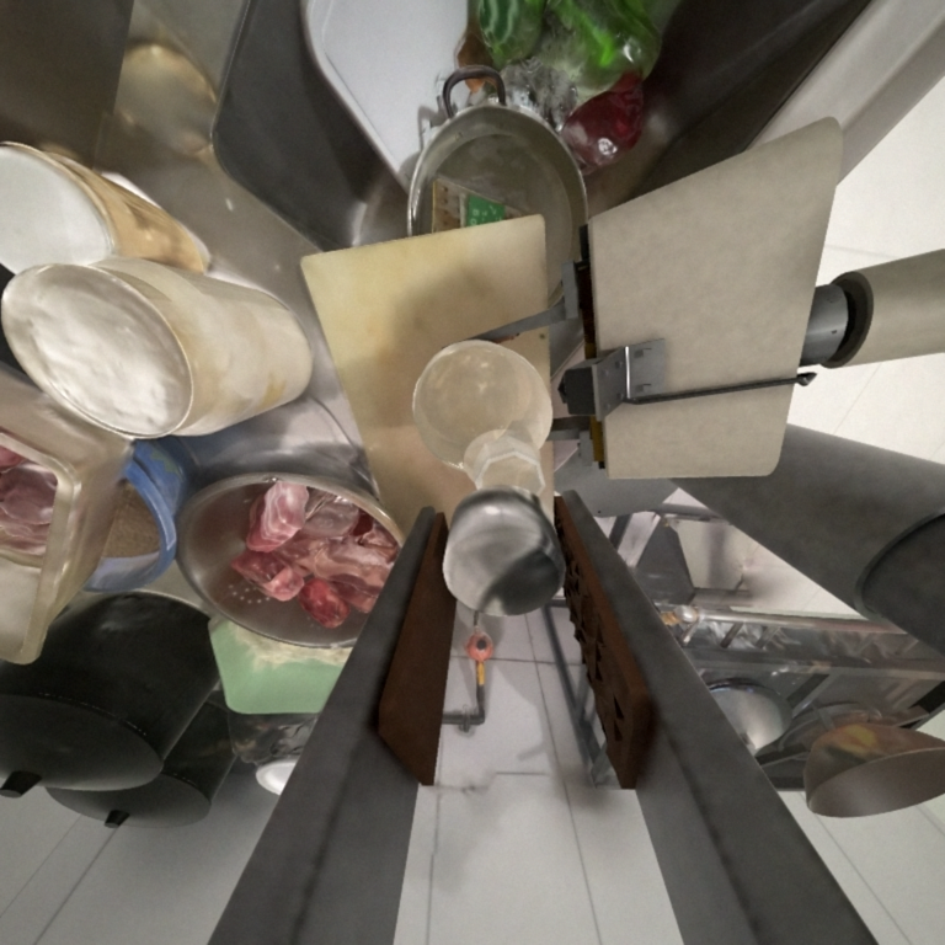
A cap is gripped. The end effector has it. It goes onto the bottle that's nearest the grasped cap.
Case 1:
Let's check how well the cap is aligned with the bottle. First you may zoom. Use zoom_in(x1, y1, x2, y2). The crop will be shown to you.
zoom_in(420, 430, 610, 620)
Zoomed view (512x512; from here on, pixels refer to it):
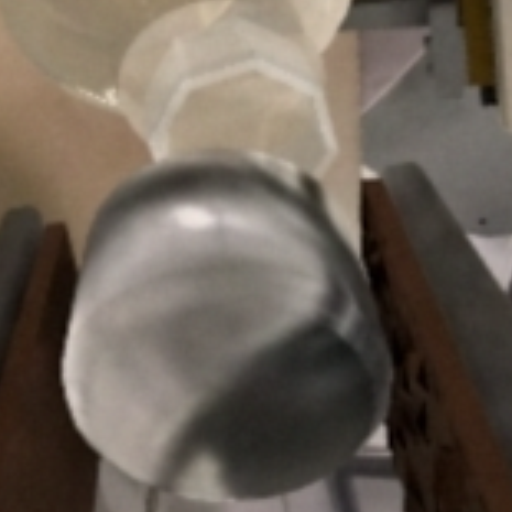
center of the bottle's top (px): [244, 148]
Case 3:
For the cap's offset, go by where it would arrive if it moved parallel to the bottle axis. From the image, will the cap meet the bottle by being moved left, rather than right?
No
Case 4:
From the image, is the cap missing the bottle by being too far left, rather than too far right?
Yes
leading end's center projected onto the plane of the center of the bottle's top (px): [203, 182]
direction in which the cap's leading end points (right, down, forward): [0.05, -0.49, 0.87]
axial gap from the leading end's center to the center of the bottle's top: 17.7 mm
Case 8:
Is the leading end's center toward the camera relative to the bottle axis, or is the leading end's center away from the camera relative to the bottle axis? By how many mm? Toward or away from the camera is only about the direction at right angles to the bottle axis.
away, 3.5 mm
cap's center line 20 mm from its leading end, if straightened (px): [246, 397]
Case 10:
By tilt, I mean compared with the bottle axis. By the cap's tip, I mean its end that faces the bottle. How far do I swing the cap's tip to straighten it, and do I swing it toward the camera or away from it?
3°, away from the camera
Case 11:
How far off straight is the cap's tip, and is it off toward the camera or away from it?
3°, toward the camera
